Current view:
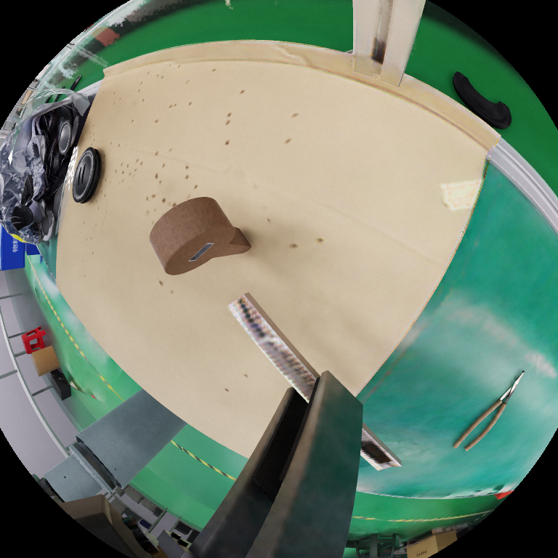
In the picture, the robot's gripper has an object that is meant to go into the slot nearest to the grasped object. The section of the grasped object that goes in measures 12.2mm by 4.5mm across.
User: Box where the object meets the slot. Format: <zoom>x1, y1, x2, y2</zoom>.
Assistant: <zoom>120, 210, 330, 420</zoom>
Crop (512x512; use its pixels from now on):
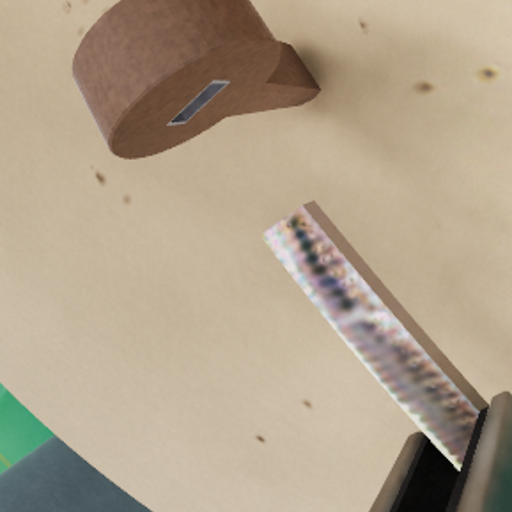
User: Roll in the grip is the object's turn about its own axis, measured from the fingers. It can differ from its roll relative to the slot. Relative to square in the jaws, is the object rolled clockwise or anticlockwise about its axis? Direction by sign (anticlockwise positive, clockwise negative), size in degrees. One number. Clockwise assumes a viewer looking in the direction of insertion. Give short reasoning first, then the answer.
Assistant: Across its leading end, its midline runs from (265, 231) to (303, 196)
Square in the fingers, that would run from (267, 230) to (301, 197)
So it's rolled about 6° clockwise
Final answer: -6
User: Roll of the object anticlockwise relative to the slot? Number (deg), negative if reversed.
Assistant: 6
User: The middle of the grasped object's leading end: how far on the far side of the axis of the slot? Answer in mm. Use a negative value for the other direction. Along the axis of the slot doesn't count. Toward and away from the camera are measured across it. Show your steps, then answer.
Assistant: Leading end at (284, 214), slot at (198, 103)
Gap along the axis ≈ 30.4 mm
Pushed straight in, it lands at (203, 87)
Its miss has a component of 10.7 px nearer to the camera
Scale that way ≈ 1.62 px/mm
Offset = 10.7 / 1.62 = 6.6 mm
Final answer: -6.6
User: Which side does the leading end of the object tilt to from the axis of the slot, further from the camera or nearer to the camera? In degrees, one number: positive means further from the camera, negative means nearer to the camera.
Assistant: 4
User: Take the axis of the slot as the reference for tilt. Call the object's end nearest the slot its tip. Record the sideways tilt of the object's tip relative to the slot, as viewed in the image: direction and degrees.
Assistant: Left, 4°
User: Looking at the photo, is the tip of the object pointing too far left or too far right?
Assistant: It's pointing too far left.
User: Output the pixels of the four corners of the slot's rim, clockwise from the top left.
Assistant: (169, 122), (211, 83), (226, 83), (186, 121)
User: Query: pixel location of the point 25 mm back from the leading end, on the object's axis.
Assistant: (366, 317)
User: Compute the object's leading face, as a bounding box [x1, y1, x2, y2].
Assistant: [260, 195, 306, 234]
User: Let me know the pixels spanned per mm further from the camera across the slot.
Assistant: 1.5
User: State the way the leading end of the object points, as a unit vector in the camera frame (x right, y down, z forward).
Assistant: [-0.63, -0.77, 0.09]
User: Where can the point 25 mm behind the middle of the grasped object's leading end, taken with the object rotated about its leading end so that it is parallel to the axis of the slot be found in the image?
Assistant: (357, 321)
